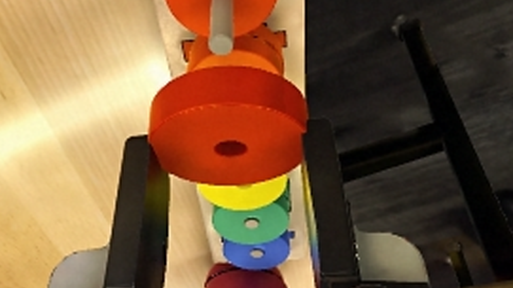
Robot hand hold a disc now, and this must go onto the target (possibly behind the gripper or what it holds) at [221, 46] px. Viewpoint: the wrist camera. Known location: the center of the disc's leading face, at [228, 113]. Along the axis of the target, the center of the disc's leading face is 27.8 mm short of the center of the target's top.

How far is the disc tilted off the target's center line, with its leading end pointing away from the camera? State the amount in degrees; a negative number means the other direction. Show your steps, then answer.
If it were straight, the disc would be seen about 42° from end-on
It's seen about 56° from end-on
Its rear end leans 56 - 42 = 14° farther from the camera, so its leading end points closer to the camera
Answer: -14

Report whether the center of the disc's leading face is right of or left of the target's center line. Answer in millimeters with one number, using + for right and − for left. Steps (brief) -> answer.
Leading end at [228, 113], target at [221, 46]
Gap along the axis ≈ 27.8 mm
Pushed straight on, it lands at [228, 46]
Its miss has a component of 7.8 px right
Scale that way ≈ 3.65 px/mm
Offset = 7.8 / 3.65 = 2.1 mm
Answer: 2.1
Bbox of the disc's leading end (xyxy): [150, 63, 306, 152]
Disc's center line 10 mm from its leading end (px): [228, 150]
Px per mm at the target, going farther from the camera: 3.1
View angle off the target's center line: 34 degrees
